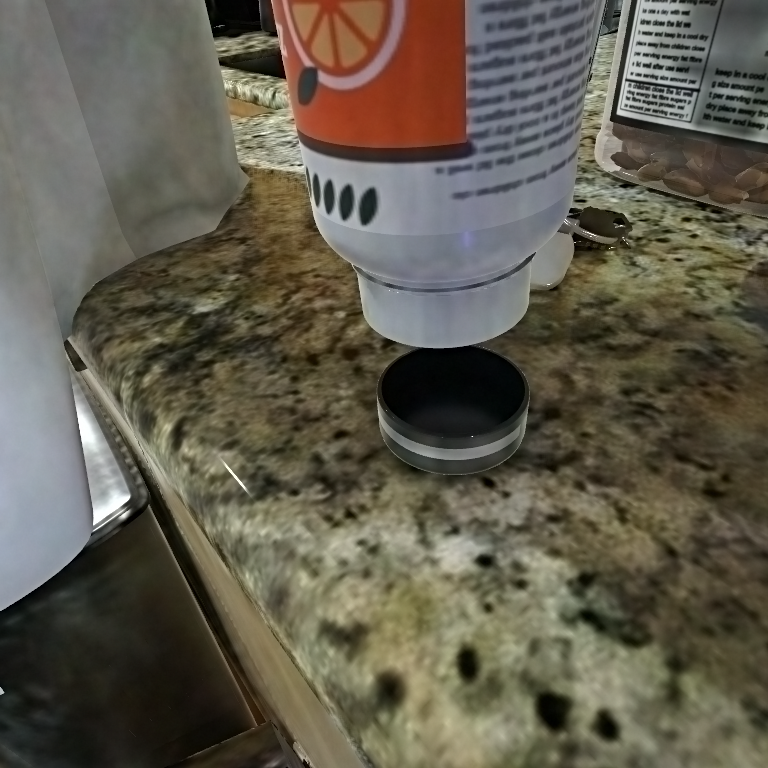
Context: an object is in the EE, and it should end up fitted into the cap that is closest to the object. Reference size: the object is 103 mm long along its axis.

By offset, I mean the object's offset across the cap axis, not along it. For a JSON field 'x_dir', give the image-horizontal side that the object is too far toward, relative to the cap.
left
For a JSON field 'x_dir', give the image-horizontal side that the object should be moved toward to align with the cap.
right
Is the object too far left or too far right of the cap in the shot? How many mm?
Left, 2 mm
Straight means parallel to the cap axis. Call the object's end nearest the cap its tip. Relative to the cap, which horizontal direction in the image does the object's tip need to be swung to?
Left
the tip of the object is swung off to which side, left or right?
right
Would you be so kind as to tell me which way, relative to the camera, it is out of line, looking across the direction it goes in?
Toward the camera
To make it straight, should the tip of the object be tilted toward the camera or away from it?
The tip should be tilted 2° toward the camera.
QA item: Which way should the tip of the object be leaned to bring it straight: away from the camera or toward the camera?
The tip should be leaned 2° toward the camera.
